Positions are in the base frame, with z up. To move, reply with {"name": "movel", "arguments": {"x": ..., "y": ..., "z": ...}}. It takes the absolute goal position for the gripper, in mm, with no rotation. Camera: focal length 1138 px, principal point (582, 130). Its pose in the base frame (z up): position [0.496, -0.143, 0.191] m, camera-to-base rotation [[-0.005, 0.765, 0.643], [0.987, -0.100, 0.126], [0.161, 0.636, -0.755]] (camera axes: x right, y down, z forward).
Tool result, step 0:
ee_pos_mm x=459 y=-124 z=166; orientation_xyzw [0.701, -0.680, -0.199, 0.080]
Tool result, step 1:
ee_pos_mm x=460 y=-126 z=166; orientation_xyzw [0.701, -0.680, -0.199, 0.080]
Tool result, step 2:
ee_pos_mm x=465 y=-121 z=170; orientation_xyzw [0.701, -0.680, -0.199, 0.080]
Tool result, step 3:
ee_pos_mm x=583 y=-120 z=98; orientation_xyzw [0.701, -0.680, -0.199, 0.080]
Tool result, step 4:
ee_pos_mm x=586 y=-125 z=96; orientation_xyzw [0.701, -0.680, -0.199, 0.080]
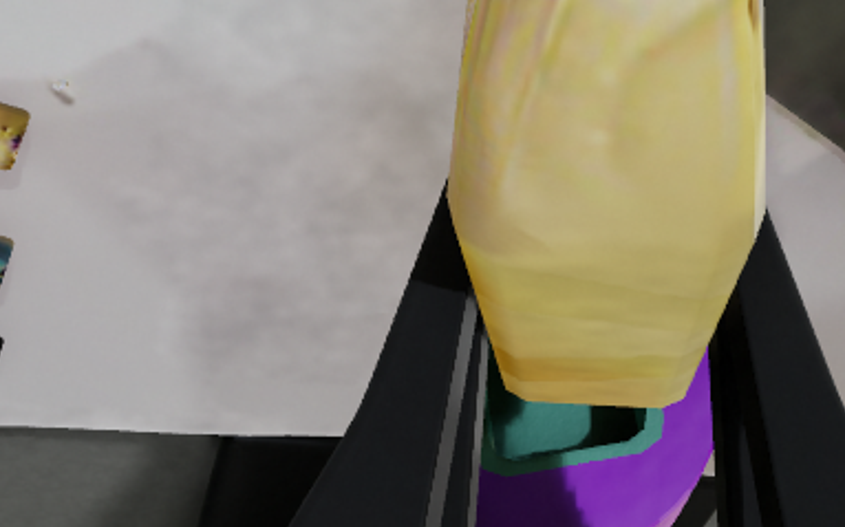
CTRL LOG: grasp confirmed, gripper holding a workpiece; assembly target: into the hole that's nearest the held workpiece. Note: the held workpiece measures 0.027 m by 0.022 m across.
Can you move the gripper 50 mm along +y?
{"name": "movel", "arguments": {"x": 586, "y": -75, "z": 96}}
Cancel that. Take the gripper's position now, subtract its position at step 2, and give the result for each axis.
x=121 y=-4 z=-74
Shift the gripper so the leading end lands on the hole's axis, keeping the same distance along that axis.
{"name": "movel", "arguments": {"x": 585, "y": -130, "z": 94}}
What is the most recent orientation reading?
[0.701, -0.680, -0.199, 0.080]
